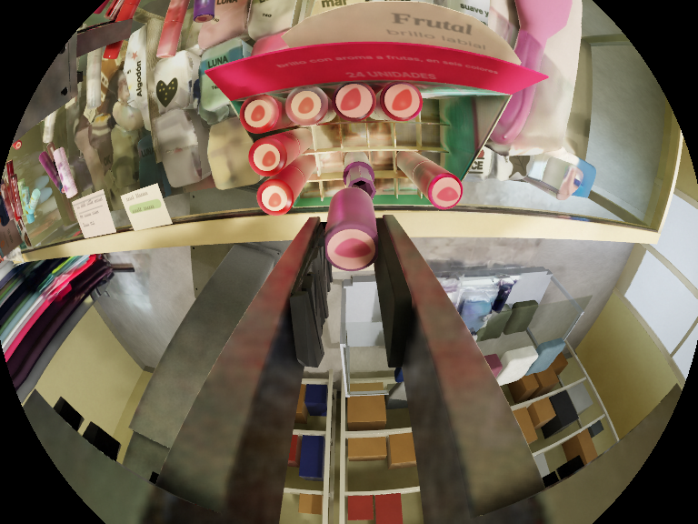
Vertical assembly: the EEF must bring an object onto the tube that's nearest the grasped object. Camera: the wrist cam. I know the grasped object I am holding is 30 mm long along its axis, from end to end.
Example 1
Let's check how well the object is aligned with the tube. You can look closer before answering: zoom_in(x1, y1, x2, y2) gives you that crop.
zoom_in(280, 120, 410, 250)
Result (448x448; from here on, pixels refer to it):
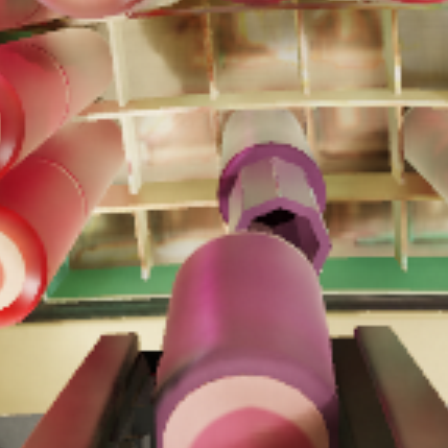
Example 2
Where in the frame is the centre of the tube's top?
(280, 245)
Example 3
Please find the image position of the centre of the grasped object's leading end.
(246, 299)
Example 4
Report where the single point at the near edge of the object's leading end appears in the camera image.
(239, 229)
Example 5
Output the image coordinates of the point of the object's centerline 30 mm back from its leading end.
(246, 447)
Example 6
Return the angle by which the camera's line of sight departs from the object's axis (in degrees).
24.1°
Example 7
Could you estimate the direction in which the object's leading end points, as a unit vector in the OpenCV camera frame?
[0.01, -0.60, 0.80]
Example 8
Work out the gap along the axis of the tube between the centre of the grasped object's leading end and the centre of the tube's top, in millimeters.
11.8 mm
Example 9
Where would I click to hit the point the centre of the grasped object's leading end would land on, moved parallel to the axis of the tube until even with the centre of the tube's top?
(245, 267)
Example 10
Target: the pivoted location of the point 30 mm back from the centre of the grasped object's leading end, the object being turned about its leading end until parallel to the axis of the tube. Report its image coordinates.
(250, 426)
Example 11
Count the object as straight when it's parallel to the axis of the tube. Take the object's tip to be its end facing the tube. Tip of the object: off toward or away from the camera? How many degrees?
Toward, 3.7°
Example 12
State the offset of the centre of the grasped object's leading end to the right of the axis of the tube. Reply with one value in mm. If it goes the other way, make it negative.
-4.6
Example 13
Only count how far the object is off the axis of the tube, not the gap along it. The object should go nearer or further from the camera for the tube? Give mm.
Nearer, 2.4 mm.
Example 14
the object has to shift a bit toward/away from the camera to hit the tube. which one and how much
toward, 2.4 mm
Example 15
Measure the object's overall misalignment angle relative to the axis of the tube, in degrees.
3.8°
